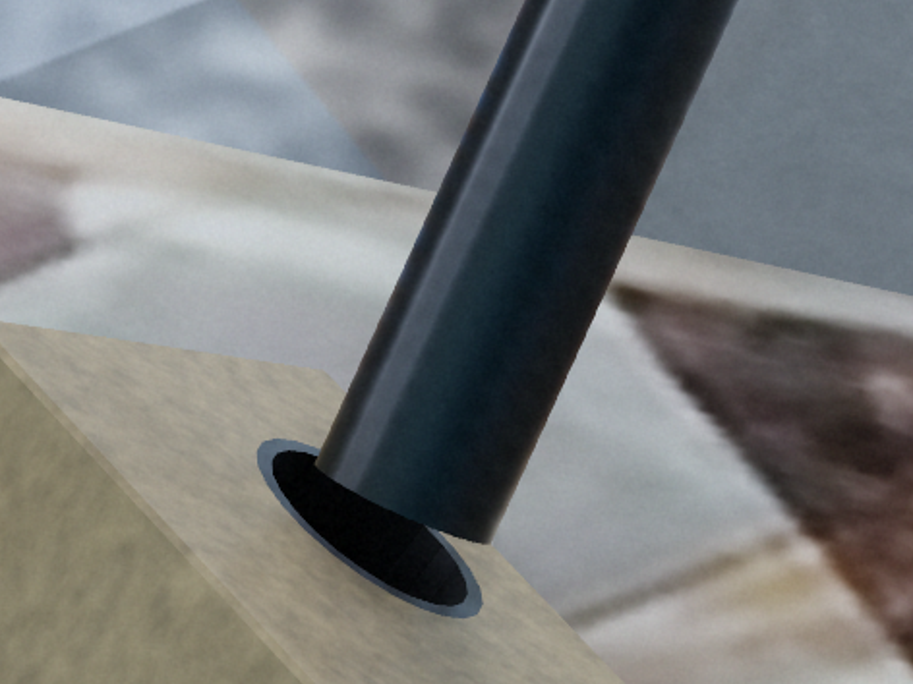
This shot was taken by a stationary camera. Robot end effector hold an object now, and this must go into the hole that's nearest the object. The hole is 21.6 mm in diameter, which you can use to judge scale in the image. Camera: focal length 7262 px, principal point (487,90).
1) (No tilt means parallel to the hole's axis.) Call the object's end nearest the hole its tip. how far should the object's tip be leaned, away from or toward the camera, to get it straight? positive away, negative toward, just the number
+10.5°

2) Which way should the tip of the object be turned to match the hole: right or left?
Left

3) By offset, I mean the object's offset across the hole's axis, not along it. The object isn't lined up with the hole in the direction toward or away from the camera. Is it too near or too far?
Too near

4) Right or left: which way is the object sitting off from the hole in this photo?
right

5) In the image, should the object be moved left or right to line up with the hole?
Left

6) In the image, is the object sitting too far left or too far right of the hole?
Right
